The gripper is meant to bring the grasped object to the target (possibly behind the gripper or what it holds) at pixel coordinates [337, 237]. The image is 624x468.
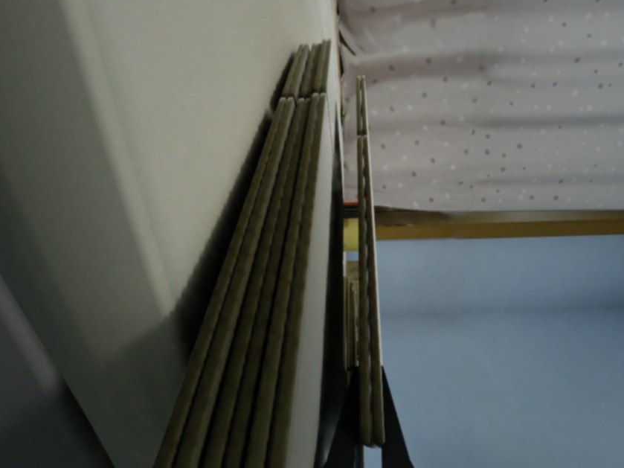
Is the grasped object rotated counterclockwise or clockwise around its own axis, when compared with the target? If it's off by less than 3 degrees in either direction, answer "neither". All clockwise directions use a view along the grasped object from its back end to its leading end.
neither
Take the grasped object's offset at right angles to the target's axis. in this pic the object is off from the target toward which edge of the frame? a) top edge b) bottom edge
b
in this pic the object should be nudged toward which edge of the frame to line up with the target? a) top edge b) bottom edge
a
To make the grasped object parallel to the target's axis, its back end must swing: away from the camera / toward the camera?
Away
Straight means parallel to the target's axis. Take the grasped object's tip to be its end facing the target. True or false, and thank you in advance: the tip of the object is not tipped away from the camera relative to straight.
False
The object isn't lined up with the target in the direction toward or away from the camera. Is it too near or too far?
Too far
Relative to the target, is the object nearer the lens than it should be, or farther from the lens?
Farther
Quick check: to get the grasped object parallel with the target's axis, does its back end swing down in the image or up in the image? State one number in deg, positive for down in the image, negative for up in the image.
+1.0
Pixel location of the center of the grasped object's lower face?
(366, 249)
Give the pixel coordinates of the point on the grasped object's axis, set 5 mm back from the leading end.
(372, 249)
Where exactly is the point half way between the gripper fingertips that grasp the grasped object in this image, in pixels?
(369, 364)
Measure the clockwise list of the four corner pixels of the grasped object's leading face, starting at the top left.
(356, 76), (368, 209), (377, 446), (356, 464)
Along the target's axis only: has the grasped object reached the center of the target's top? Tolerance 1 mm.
No
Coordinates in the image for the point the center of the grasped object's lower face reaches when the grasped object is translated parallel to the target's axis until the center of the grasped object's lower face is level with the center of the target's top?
(340, 250)
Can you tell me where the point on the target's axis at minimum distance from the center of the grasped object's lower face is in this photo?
(367, 236)
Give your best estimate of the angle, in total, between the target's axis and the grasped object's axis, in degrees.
4.7 degrees
